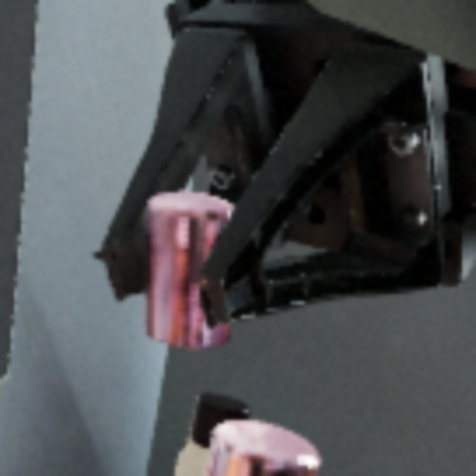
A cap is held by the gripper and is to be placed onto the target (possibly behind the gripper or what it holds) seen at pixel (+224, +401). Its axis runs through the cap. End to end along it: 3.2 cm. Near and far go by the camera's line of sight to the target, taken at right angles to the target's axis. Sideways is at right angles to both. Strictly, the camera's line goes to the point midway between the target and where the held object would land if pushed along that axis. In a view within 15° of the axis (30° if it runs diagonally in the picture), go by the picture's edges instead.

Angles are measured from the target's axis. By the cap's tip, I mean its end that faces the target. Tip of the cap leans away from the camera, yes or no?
Yes

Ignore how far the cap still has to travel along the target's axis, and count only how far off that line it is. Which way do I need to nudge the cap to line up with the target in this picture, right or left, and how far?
Right, 10.8 mm

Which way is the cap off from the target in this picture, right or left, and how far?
Left, 10.8 mm

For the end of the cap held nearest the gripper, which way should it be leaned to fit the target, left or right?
right

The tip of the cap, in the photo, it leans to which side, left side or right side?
right

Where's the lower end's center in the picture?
(186, 335)

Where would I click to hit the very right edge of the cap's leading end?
(229, 340)

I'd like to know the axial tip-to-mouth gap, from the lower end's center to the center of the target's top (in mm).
13.7 mm

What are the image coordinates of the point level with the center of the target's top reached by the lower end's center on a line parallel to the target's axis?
(177, 392)

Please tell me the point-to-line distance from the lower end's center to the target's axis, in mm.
11.0 mm
